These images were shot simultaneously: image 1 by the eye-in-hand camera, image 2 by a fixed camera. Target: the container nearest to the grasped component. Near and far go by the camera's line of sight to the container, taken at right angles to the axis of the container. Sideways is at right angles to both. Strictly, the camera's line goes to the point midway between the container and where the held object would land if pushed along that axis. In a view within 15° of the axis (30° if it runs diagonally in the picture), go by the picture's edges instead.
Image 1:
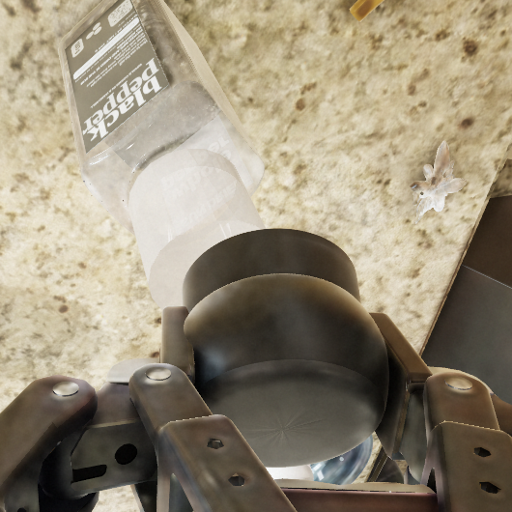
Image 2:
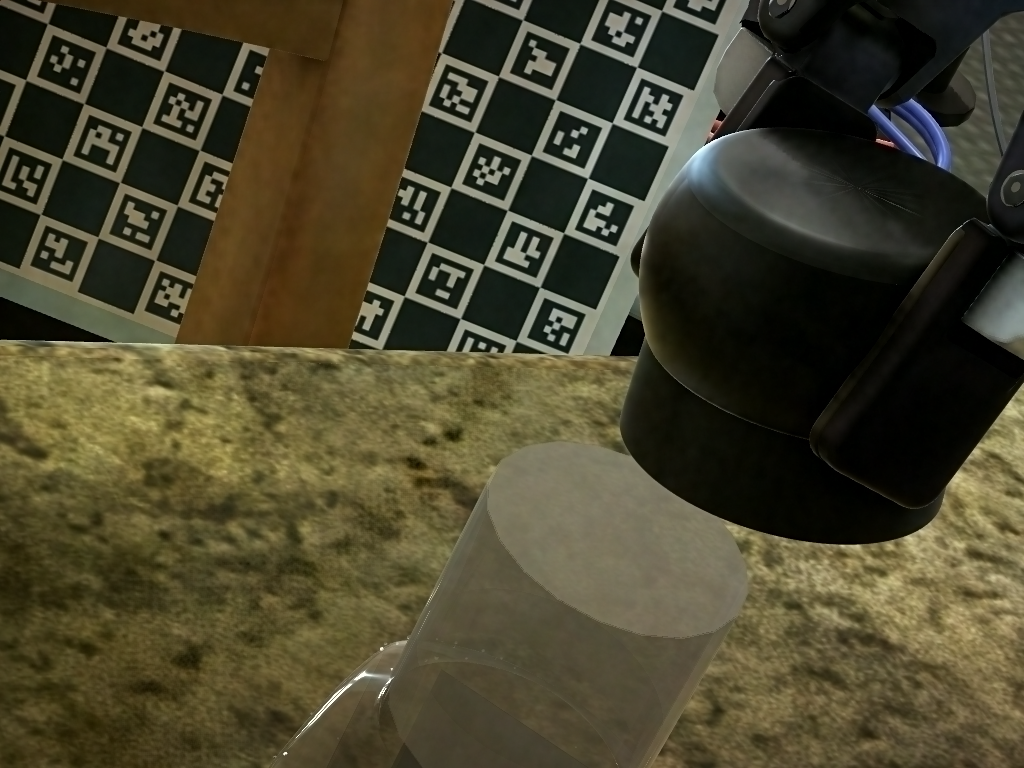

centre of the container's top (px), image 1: (213, 274)
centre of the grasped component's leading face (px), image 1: (267, 291)
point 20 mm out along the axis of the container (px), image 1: (230, 318)
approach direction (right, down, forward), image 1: [-0.18, -0.69, 0.70]
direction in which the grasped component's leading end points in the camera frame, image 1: [0.03, -0.76, 0.65]
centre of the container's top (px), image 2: (618, 536)
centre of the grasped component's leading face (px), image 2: (780, 458)
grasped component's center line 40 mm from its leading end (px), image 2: (850, 209)
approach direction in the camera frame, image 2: [-0.37, 0.75, 0.55]
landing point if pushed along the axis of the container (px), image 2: (713, 576)
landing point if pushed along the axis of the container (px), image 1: (243, 239)

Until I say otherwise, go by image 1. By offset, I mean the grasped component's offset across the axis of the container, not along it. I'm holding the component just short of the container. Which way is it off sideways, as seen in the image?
Right.

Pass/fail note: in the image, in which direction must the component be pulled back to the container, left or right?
Left

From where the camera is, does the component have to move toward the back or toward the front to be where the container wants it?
back

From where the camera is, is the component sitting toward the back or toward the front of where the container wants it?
front

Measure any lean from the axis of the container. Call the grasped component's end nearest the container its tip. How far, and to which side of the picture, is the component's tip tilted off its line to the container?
13° to the right

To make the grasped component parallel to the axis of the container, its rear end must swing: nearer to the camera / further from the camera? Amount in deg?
0°
